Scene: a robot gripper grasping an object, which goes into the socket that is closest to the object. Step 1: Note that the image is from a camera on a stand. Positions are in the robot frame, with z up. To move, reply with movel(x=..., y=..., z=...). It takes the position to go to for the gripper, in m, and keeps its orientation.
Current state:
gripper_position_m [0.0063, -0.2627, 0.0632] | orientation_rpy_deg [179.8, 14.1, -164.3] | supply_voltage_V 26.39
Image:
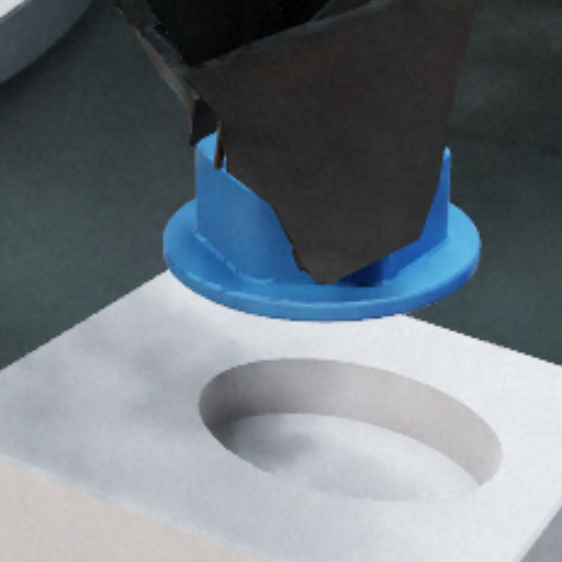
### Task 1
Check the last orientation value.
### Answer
[179.8, 14.1, -164.3]
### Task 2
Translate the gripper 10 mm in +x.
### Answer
movel(x=0.0163, y=-0.2627, z=0.0632)
